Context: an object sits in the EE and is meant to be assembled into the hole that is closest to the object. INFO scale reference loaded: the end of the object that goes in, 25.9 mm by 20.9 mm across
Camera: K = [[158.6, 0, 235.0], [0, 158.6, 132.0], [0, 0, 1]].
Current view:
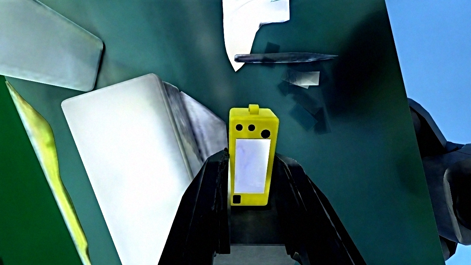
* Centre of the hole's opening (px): [249, 195]
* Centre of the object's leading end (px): [246, 195]
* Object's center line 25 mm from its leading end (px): [248, 165]
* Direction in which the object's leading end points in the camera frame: [-0.03, 0.92, 0.39]
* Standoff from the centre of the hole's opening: 2.4 mm
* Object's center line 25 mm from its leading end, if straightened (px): [248, 167]
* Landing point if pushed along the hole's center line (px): [246, 197]
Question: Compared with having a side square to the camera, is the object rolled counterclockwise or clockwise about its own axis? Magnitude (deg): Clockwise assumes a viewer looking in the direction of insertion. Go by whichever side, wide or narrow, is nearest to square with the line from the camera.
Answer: 8.2° counterclockwise
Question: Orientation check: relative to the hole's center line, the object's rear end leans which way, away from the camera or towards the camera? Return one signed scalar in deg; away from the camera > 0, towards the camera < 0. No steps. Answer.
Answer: 4.7
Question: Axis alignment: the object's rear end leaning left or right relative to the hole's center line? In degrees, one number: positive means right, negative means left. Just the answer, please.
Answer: -0.5
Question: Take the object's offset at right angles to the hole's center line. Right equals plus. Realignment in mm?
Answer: 1.8 mm
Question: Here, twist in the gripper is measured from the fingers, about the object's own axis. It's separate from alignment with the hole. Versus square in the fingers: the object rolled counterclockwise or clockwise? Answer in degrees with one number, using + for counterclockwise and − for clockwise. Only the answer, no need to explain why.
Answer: 2.4
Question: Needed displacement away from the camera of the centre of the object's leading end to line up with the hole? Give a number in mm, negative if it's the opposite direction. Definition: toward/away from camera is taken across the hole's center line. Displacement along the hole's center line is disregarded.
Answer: 2.1
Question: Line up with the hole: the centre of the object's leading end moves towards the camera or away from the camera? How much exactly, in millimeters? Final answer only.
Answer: 2.1 mm away
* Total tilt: 4.7°
